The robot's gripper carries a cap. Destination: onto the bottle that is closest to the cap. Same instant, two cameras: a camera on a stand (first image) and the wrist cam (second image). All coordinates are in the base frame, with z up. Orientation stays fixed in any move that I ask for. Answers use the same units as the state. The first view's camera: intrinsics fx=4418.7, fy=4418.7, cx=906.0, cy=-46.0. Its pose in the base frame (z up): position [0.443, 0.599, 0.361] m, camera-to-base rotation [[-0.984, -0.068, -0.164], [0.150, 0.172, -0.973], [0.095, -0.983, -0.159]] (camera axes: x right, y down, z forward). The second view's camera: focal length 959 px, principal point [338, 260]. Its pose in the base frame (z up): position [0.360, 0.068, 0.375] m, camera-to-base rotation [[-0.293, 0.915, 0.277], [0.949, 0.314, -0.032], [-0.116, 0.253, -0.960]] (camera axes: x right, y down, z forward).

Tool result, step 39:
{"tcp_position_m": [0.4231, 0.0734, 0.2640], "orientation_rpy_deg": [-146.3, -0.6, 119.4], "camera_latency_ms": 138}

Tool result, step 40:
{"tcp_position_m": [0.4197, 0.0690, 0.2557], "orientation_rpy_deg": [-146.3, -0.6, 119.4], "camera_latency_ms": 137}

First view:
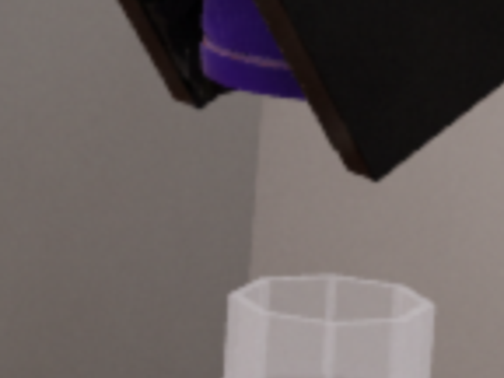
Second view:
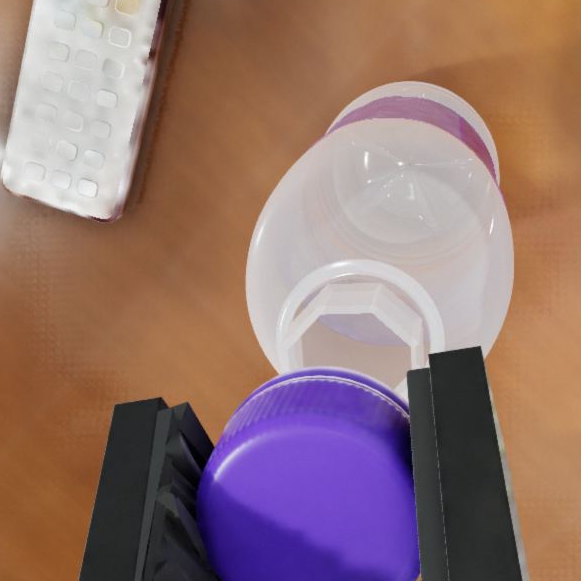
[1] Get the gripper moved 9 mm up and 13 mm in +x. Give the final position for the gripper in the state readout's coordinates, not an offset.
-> [0.4327, 0.0690, 0.2647]

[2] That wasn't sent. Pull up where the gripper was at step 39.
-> [0.4231, 0.0734, 0.2640]

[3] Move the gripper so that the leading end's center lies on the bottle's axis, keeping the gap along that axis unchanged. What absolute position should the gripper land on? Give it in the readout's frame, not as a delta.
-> [0.4169, 0.0682, 0.2557]
